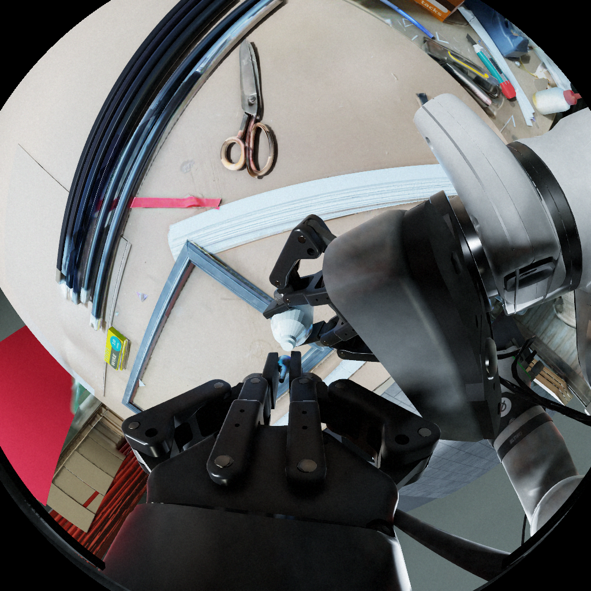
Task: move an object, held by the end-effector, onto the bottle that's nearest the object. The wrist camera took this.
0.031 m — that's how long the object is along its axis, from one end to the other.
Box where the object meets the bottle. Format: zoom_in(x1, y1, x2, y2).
zoom_in(230, 300, 340, 410)
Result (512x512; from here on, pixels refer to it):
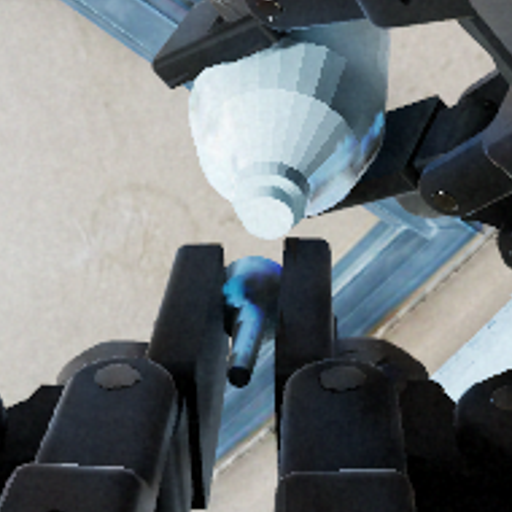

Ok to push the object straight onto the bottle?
No. Tilt the object's rear end 22° away from the camera, pivoting on its leading end. Move the object 5.5 mm away from the camera. Then guide it straight on.
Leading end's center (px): (255, 297)
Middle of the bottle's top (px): (267, 218)
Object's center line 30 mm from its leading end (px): (236, 369)
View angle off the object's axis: 18°
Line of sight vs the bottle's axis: 36°
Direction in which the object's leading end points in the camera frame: [0.04, -0.02, 1.00]
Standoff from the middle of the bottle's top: 28.2 mm
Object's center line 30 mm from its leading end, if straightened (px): (233, 442)
